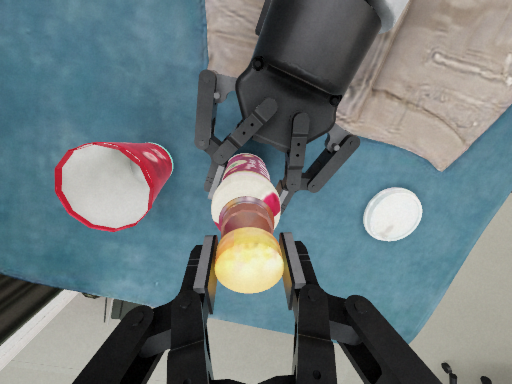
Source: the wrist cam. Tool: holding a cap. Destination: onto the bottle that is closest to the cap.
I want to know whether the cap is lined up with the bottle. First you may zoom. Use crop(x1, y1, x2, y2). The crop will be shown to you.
crop(190, 190, 310, 310)
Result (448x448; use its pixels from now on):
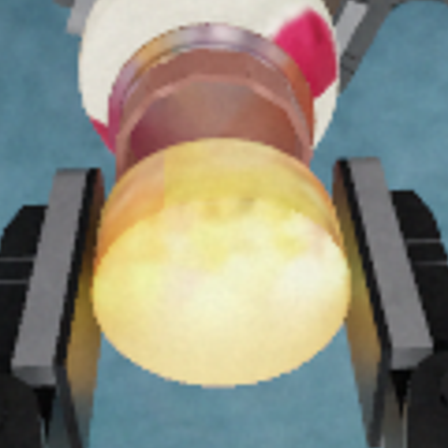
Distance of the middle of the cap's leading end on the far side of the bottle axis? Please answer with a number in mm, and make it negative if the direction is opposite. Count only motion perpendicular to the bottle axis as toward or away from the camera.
9.4
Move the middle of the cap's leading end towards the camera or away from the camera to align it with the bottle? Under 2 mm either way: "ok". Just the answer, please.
towards
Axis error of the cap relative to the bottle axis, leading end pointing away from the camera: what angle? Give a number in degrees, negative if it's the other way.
-8
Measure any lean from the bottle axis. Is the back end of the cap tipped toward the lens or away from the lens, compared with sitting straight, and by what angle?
Away from the lens, 8°
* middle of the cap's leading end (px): [217, 229]
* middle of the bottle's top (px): [213, 165]
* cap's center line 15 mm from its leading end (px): [219, 297]
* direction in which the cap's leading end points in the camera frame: [-0.05, -0.43, 0.90]
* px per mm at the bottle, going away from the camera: 5.4
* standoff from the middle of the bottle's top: 4.4 mm
